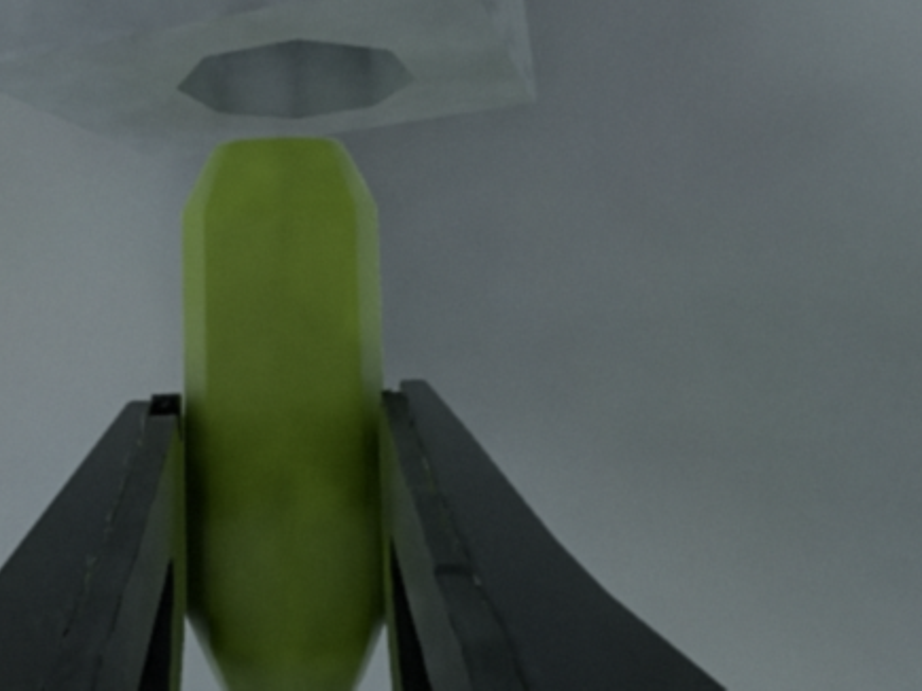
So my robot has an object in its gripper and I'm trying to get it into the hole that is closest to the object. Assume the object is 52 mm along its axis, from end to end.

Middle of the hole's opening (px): [297, 83]
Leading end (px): [278, 142]
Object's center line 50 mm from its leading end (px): [291, 661]
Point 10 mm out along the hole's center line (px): [301, 177]
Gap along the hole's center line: 5.7 mm
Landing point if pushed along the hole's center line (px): [276, 90]

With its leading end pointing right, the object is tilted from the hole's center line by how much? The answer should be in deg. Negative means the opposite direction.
1

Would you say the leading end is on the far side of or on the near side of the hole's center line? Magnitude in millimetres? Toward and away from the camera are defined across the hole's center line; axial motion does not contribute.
Far side, 1.7 mm

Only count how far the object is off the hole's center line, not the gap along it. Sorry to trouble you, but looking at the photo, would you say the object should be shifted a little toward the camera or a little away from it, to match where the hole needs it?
toward

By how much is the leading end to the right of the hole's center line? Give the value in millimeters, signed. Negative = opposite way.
-2.2

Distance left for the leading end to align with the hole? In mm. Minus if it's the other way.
-2.2

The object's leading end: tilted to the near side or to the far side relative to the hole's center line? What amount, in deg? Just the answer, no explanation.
Near side, 11°

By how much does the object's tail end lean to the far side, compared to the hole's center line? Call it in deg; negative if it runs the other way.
11
